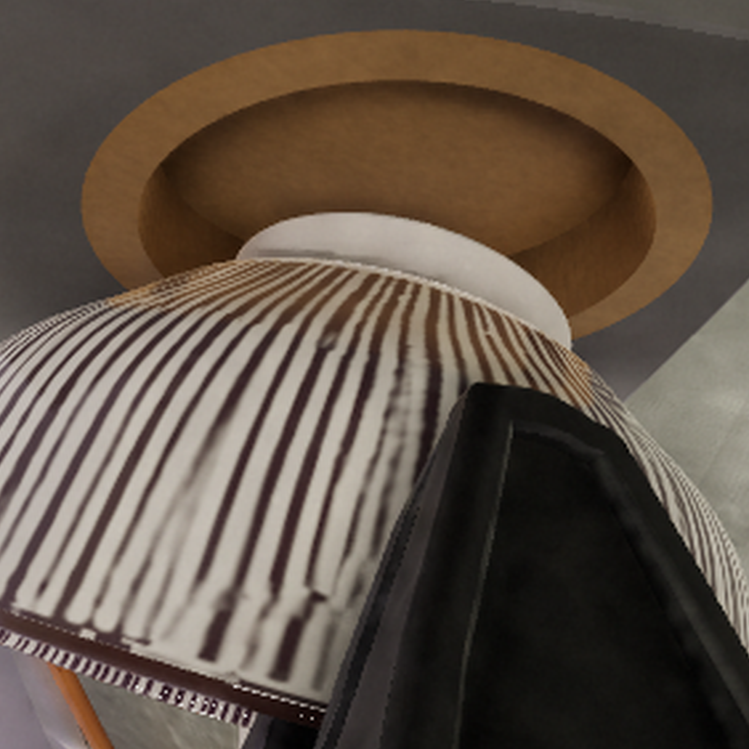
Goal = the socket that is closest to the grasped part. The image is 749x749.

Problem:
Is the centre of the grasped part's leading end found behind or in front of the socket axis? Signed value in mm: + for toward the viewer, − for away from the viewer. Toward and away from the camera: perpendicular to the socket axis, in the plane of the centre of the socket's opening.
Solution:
-1

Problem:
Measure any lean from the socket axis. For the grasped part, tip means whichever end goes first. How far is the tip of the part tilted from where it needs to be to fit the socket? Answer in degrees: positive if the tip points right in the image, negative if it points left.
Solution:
+13°

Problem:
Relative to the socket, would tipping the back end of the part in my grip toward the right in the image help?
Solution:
Yes

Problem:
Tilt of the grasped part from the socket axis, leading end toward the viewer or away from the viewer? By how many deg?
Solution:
5 degrees away

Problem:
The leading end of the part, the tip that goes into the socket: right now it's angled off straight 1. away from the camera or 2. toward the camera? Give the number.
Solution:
1

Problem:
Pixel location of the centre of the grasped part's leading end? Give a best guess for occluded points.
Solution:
[400, 315]

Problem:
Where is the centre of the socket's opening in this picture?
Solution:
[397, 248]

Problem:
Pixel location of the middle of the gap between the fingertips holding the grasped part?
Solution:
[592, 508]

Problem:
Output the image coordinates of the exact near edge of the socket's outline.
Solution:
[394, 80]

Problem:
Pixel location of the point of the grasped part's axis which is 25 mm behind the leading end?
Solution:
[356, 476]

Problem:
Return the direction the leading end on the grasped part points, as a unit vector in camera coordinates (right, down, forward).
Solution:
[0.27, -0.88, 0.39]

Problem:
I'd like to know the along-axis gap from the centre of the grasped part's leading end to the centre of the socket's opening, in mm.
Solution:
10

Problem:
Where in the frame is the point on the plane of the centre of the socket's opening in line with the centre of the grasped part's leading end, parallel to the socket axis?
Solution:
[399, 252]
